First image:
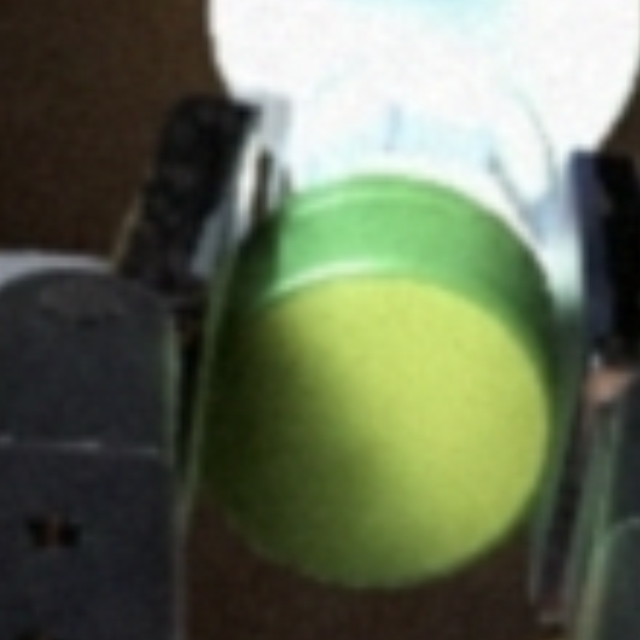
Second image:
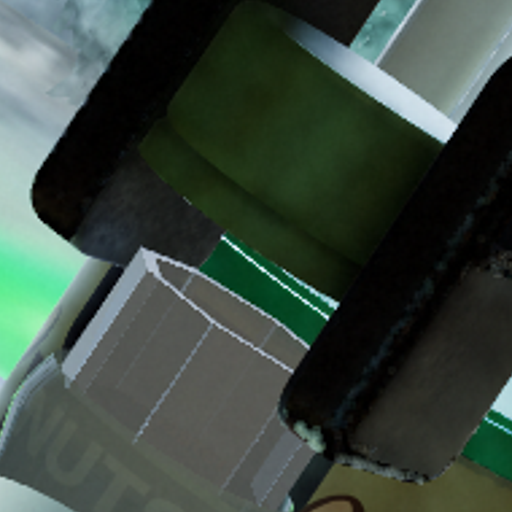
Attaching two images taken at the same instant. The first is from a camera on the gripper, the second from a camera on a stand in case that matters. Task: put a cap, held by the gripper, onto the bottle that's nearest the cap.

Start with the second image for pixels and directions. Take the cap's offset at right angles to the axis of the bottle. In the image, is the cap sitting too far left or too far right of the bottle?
Left

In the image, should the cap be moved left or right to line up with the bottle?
Right

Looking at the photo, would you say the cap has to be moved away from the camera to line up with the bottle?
Yes

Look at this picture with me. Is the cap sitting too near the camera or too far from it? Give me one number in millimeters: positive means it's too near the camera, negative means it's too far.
+0.8 mm
